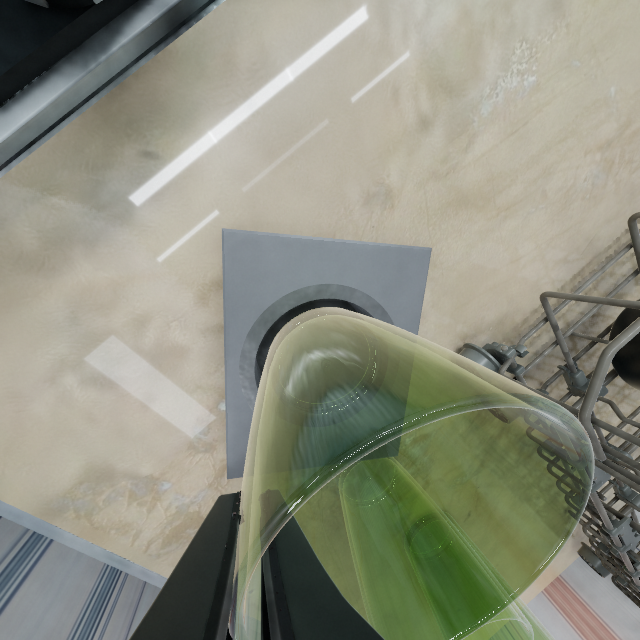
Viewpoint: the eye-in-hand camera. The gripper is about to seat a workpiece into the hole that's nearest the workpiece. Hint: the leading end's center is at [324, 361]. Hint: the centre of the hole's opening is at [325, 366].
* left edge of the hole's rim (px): [254, 374]
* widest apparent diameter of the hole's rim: 139 px
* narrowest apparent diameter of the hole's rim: 123 px
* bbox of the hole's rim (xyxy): [254, 298, 388, 427]
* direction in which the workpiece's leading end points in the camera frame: [-0.25, -0.31, 0.92]
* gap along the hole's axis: 0.0035 m
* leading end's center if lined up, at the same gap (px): [327, 369]
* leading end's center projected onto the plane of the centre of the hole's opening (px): [322, 358]
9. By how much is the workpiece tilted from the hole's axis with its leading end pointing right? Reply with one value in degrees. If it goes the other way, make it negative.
-1
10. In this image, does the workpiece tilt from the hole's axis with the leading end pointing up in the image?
yes
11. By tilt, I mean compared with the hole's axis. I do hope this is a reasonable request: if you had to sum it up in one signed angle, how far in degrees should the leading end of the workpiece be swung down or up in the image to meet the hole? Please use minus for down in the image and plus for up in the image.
-5°
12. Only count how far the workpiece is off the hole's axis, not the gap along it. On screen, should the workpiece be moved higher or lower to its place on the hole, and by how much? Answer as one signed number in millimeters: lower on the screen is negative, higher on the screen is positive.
-5.1 mm
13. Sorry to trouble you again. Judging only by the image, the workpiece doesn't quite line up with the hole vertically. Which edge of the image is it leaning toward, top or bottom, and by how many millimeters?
Top, 5.1 mm
